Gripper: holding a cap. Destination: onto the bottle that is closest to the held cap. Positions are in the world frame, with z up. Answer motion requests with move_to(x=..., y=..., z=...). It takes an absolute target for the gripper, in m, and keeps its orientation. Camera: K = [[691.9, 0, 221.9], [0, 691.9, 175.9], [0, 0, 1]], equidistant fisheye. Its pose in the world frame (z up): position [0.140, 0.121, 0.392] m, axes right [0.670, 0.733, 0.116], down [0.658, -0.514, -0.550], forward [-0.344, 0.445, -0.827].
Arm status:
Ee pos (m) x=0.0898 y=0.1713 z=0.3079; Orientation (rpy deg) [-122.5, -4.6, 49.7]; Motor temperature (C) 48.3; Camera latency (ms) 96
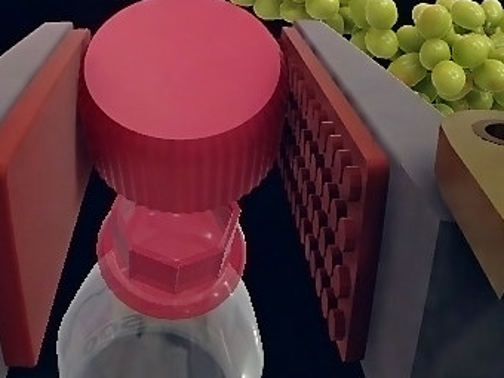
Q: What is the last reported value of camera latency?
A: 96 ms
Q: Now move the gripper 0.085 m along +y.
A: move_to(x=0.0898, y=0.2563, z=0.3079)
